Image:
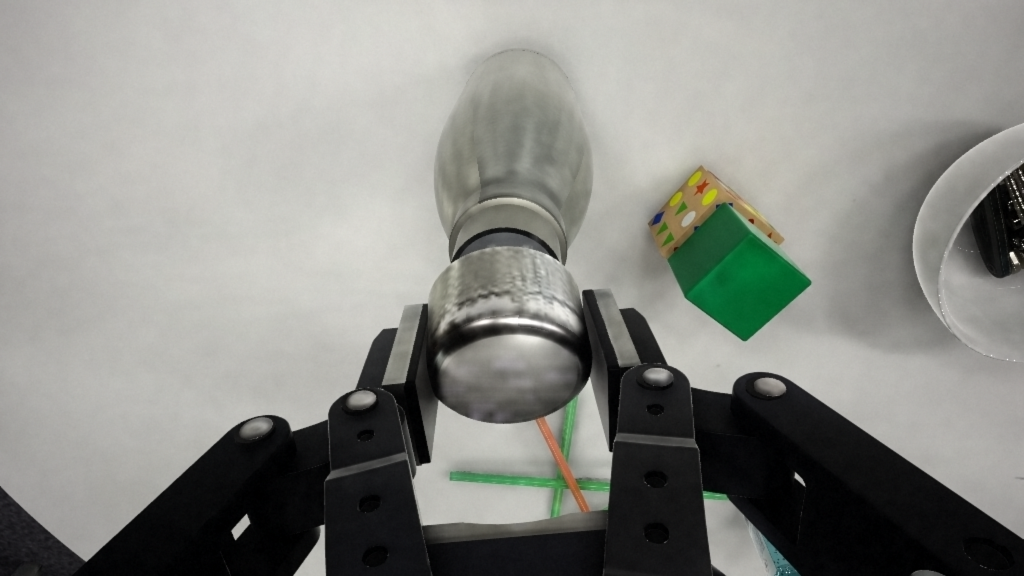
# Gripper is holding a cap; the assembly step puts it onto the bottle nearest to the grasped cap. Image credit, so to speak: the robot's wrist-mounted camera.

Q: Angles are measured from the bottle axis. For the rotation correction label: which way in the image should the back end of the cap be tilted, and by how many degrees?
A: Left, 6°
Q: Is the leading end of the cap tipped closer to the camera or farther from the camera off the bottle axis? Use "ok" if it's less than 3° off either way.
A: closer
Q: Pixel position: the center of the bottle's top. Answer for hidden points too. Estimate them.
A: [505, 280]
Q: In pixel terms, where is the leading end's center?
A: [504, 301]
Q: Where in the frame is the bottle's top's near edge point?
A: [509, 226]
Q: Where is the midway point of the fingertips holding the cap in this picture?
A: [506, 329]
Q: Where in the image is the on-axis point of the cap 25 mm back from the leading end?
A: [509, 376]
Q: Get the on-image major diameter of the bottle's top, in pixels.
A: 114 px
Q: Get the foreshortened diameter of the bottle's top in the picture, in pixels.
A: 101 px
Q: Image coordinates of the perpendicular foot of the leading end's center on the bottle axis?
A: [504, 301]
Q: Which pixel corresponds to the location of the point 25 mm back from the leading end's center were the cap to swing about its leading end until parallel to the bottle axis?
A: [500, 356]
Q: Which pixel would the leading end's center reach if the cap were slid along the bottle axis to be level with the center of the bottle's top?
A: [505, 280]
